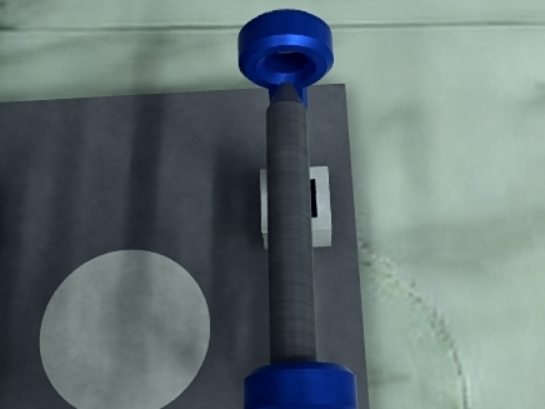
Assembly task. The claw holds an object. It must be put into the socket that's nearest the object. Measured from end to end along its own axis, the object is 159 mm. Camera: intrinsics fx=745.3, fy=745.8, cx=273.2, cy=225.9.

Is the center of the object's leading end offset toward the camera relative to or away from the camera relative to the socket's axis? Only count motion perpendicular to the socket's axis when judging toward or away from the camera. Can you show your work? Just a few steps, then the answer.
Leading end at (285, 85), socket at (286, 68)
Gap along the axis ≈ 4.1 mm
Pushed straight in, it lands at (285, 73)
Its miss has a component of 4.7 px away from the camera
Scale that way ≈ 1.88 px/mm
Offset = 4.7 / 1.88 = 2.5 mm
Answer: Away

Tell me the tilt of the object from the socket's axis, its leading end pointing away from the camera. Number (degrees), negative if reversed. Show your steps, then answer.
If it were straight, the object would be seen about 58° from end-on
It's seen about 56° from end-on
Its tail end leans 58 - 56 = 2° toward the camera, so its leading end points away from the camera
Answer: 2

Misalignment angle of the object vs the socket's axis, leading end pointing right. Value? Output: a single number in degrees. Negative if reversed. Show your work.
Leading end at (285, 85)
50 mm back along its center line: (290, 243)
If it were straight, that would be at (292, 246)
The difference has a component of 2.1 px left
At about 3.73 px/mm, that's 2.1 / 3.73 = 0.6 mm
Its tail end leans asin(0.6 / 50) = 1° that way, so its leading end points right
Answer: 1

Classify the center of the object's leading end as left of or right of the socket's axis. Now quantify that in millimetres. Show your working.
Leading end at (285, 85), socket at (286, 68)
Gap along the axis ≈ 4.1 mm
Pushed straight in, it lands at (285, 73)
Its miss has a component of 1.2 px left
Scale that way ≈ 3.41 px/mm
Offset = 1.2 / 3.41 = 0.4 mm
Answer: Left, 0.4 mm
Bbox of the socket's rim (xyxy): [258, 52, 313, 83]
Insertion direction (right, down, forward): [-0.03, -0.93, 0.36]
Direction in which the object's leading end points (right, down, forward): [-0.02, -0.92, 0.40]
